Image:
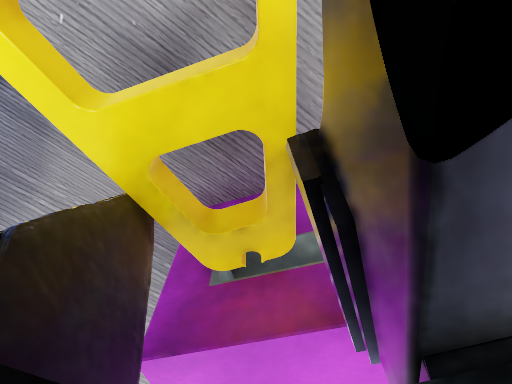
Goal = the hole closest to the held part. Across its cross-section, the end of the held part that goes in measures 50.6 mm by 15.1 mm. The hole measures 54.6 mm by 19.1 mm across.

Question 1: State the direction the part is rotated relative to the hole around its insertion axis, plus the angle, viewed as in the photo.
counterclockwise, 3.3°
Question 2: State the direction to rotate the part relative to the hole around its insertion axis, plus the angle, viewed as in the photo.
clockwise, 3.3°
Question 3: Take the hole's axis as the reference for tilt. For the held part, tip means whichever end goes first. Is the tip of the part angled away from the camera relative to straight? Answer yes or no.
yes
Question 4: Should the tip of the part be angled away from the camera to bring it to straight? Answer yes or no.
no
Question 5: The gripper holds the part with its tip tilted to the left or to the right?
The tip is tilted to the right.
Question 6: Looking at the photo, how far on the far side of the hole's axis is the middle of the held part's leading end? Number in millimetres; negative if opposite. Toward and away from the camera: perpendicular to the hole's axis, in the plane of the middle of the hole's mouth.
-8
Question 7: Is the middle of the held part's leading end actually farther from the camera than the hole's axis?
No
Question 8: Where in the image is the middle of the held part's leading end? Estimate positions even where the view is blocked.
(253, 251)
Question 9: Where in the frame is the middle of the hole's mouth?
(280, 253)
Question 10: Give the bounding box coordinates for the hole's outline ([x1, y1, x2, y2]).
[216, 226, 349, 282]
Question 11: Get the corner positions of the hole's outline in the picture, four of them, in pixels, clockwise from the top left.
(222, 252), (341, 226), (349, 255), (216, 282)
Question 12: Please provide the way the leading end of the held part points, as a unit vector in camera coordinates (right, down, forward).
[0.32, 0.79, 0.53]
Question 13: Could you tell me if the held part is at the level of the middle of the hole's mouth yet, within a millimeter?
No
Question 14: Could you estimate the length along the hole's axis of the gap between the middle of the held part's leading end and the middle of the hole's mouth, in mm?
12 mm
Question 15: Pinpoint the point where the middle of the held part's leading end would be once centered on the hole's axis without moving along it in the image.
(272, 231)
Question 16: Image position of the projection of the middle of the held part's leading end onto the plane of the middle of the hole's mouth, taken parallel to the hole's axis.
(262, 273)
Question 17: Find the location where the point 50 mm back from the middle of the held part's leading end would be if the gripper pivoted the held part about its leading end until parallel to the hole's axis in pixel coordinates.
(205, 133)
